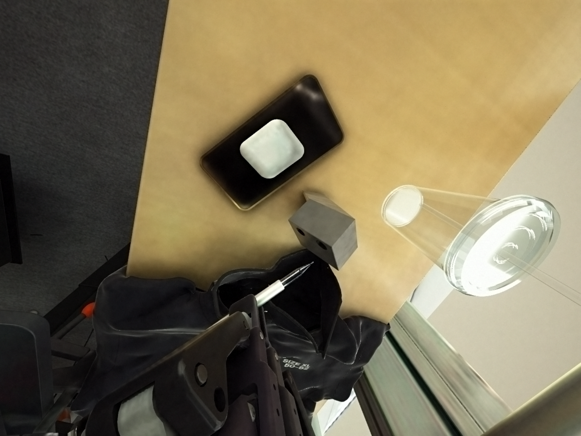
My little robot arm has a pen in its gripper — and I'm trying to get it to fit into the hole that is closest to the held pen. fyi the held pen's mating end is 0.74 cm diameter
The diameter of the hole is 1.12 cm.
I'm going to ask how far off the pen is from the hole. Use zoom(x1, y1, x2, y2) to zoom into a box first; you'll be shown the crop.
zoom(240, 200, 340, 300)
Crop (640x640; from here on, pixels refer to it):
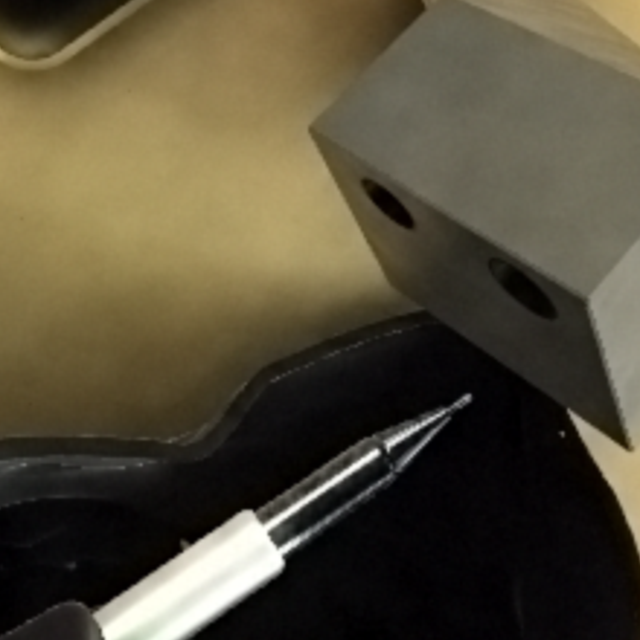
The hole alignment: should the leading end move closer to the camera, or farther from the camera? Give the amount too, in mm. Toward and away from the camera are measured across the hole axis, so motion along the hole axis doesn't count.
5.6 mm closer
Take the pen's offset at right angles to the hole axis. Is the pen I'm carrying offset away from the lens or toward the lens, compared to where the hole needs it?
It's offset away from the lens.
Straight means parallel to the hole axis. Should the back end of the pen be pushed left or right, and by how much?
Right, 13°
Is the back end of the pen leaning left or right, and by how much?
Left, 13°
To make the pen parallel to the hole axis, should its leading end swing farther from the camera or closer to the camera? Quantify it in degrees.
1° closer
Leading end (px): [469, 396]
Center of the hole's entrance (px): [522, 289]
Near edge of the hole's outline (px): [529, 279]
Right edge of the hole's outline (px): [552, 315]
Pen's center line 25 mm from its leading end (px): [325, 498]
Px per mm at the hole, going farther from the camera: 2.1
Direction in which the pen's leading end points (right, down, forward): [0.83, -0.51, 0.23]
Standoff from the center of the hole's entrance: 15.6 mm
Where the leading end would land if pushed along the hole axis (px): [538, 317]
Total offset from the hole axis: 7.1 mm
